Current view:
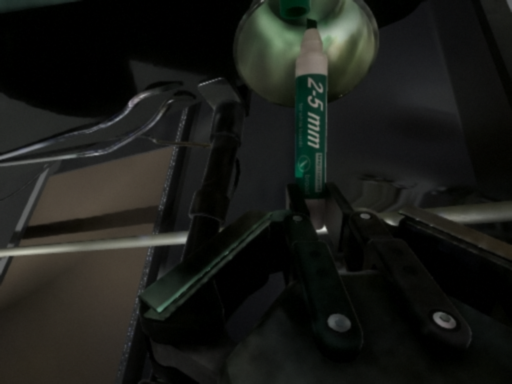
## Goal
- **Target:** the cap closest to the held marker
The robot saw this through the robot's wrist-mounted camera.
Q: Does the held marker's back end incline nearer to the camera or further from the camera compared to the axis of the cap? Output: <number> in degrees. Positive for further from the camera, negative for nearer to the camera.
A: -1
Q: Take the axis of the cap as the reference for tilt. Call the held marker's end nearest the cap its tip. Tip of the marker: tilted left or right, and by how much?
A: Right by 3°
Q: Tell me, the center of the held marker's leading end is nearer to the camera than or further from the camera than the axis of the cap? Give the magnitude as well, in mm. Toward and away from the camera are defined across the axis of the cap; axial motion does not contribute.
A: Nearer, 3.0 mm
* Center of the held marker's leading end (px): (310, 18)
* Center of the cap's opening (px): (295, 12)
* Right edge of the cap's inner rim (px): (306, 10)
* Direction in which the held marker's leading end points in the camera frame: [-0.01, -0.99, -0.10]
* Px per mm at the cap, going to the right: 1.9
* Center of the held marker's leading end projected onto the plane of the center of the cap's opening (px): (310, 7)
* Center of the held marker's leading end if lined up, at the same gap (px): (295, 22)
